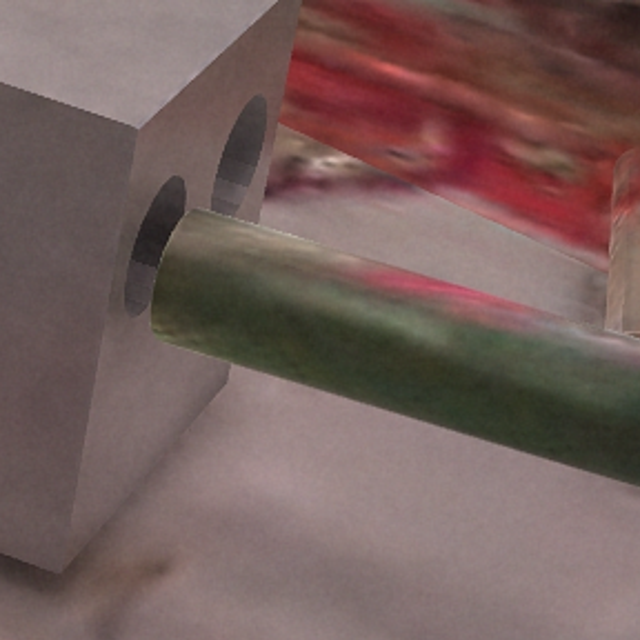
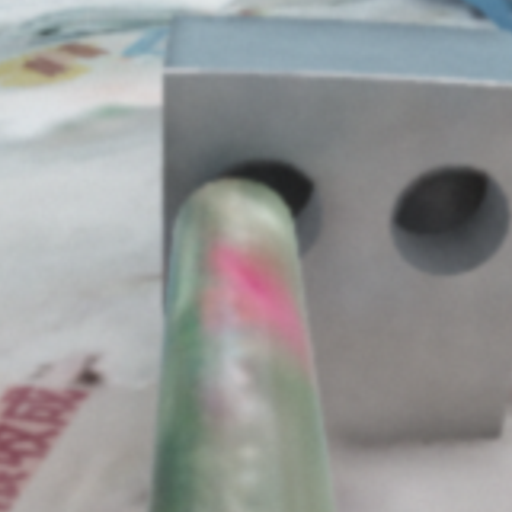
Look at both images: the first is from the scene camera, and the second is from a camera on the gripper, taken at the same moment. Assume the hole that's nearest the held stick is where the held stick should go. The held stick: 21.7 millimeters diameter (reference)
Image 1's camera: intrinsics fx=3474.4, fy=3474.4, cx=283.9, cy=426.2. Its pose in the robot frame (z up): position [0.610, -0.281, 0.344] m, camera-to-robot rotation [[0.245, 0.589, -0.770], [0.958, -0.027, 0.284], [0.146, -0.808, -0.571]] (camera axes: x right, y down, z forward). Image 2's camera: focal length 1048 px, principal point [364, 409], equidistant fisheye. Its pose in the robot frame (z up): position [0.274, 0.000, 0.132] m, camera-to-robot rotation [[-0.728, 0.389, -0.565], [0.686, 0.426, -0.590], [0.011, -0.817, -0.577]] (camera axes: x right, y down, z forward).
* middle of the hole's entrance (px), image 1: [155, 246]
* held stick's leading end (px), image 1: [176, 273]
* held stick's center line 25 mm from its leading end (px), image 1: [324, 318]
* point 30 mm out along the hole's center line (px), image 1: [330, 306]
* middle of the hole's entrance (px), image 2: [260, 217]
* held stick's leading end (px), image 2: [234, 232]
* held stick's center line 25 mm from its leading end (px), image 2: [235, 291]
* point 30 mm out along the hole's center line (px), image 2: [268, 293]
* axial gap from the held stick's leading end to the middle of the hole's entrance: 5.9 mm
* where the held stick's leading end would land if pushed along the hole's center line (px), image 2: [233, 219]
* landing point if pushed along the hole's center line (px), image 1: [142, 262]
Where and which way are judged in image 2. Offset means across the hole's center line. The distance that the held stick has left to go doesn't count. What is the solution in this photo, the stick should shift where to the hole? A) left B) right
B
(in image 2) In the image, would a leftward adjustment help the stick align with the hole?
No
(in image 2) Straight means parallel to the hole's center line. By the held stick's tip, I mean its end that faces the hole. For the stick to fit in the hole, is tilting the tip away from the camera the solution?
No
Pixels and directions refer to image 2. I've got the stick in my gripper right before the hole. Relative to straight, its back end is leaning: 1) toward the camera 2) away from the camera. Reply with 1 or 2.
1
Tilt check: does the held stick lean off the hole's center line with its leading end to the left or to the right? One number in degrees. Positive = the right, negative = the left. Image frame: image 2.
1
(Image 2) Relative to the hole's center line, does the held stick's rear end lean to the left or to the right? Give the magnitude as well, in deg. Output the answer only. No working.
1° left
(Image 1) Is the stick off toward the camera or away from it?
toward
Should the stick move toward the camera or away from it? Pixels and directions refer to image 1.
away
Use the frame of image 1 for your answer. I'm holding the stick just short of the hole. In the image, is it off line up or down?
down
